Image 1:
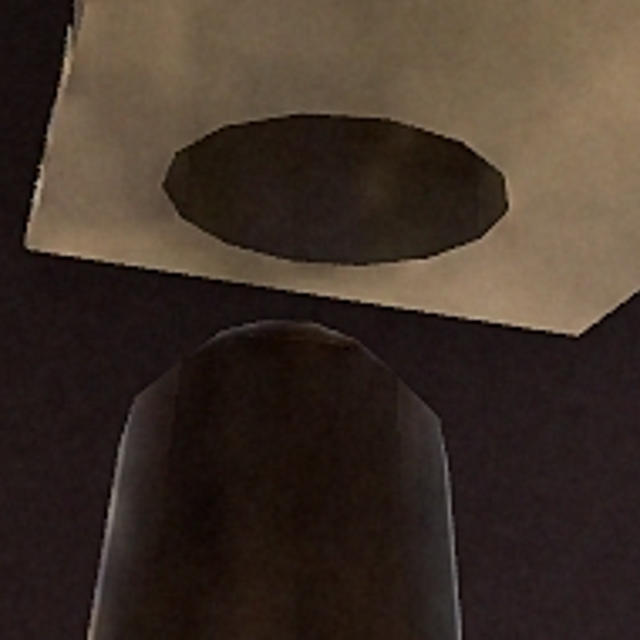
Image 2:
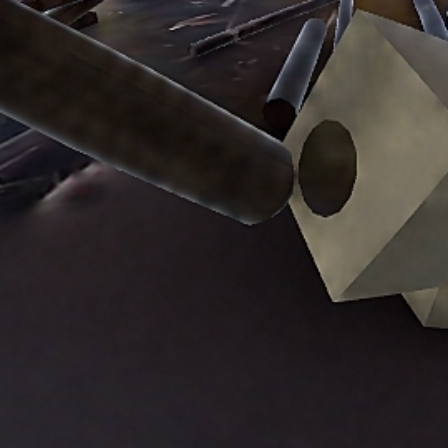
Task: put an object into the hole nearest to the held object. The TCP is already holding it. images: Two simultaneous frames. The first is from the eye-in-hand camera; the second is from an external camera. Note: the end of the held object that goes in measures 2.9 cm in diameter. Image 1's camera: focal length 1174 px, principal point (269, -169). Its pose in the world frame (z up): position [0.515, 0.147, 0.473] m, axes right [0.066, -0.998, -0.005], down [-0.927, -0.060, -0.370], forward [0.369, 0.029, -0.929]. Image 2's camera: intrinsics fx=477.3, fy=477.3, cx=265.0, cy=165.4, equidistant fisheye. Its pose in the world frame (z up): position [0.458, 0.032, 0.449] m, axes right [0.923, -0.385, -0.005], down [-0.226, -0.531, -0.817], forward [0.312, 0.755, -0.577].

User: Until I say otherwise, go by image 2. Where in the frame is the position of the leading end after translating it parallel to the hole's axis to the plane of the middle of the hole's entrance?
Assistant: (308, 189)
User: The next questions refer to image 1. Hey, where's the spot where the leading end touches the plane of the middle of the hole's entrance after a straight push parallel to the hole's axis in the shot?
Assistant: (293, 242)
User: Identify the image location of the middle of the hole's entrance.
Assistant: (334, 197)
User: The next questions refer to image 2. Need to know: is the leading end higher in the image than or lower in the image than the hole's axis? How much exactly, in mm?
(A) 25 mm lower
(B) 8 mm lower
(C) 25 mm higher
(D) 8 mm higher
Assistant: B
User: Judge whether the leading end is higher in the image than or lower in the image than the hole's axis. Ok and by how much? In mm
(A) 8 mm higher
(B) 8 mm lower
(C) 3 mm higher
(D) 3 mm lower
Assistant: B
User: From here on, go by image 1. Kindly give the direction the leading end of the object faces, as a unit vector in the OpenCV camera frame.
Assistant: [0.05, -0.46, 0.89]
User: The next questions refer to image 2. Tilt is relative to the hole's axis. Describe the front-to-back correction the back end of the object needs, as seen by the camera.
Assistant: Leaning away from the camera
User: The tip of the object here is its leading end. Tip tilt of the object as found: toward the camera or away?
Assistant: As found, the tip is tilted 11° away from the camera.
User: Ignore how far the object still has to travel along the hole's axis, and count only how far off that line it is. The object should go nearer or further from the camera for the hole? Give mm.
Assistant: Nearer, 9 mm.
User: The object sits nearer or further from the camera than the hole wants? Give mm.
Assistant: Further, 9 mm.
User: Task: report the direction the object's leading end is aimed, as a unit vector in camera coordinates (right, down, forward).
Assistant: [0.70, 0.36, 0.62]
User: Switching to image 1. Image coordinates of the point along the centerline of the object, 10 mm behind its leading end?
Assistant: (281, 497)
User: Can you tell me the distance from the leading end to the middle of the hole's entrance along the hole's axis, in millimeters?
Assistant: 14
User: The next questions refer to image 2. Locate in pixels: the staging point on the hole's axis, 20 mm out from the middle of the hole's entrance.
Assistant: (273, 163)
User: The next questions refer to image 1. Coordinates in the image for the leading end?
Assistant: (286, 394)
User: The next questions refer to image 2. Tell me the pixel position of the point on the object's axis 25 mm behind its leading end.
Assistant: (215, 159)
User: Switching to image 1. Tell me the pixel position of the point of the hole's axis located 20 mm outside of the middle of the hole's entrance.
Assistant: (328, 428)
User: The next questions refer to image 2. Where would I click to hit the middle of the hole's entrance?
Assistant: (325, 168)
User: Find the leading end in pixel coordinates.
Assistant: (272, 188)
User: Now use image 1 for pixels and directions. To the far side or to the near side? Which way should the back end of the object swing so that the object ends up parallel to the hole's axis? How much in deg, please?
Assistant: 21 degrees to the far side
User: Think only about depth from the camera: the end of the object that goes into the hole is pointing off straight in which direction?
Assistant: Away from the camera
